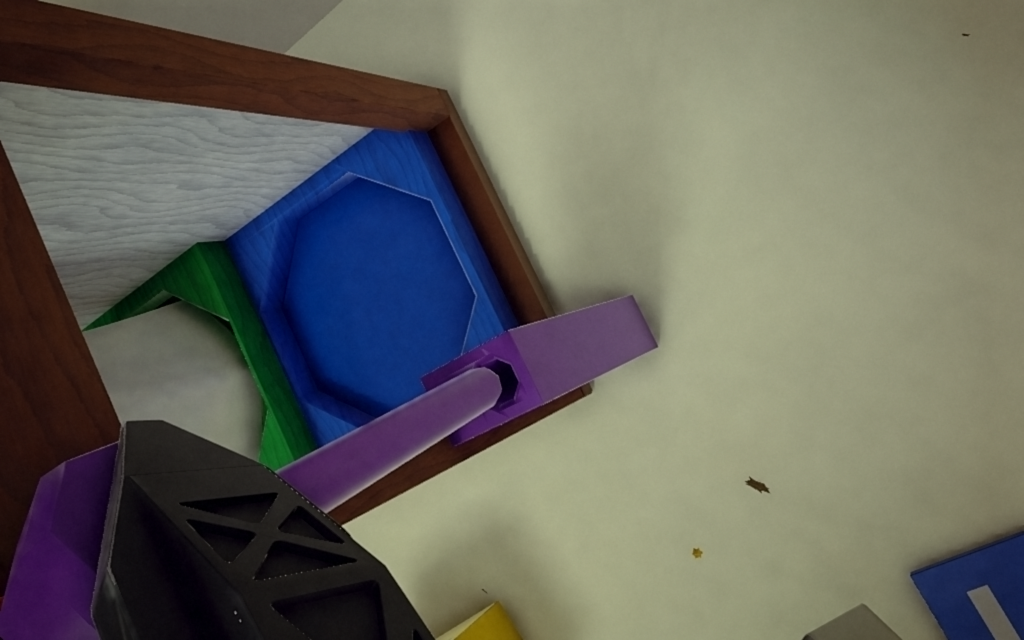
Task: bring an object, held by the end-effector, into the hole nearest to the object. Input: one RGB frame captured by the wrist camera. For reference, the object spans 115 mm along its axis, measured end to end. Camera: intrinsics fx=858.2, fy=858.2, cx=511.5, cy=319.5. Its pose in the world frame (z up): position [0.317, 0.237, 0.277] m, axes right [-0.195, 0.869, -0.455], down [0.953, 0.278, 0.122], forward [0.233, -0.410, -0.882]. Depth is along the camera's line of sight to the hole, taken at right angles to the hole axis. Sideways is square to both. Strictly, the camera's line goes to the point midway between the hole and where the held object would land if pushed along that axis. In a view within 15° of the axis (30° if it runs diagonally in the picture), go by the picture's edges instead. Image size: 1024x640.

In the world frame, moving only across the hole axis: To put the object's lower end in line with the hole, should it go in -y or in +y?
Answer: -y
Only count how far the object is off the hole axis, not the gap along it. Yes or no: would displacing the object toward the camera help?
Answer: No
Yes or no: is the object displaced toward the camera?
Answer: Yes
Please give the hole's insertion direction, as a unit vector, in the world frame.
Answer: [0.00, 0.00, -1.00]
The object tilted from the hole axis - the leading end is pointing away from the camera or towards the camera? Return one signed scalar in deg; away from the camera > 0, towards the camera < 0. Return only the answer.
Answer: 2
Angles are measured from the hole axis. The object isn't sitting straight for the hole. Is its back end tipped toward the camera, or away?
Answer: Toward
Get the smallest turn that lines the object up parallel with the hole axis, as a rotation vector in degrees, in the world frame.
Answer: [4, -2, 0]
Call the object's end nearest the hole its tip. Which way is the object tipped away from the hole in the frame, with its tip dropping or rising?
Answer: rising
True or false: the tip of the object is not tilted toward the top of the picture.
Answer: False
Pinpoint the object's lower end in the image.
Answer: [487, 384]
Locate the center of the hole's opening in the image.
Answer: [494, 382]
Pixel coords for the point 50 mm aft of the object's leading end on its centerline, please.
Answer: [368, 453]
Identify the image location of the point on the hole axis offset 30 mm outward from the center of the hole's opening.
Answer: [429, 408]
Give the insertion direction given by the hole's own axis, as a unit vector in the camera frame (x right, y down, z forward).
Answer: [0.45, -0.12, 0.88]
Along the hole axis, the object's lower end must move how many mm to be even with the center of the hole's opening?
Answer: 14 mm
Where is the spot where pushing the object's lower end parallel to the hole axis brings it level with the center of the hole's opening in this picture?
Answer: [515, 373]
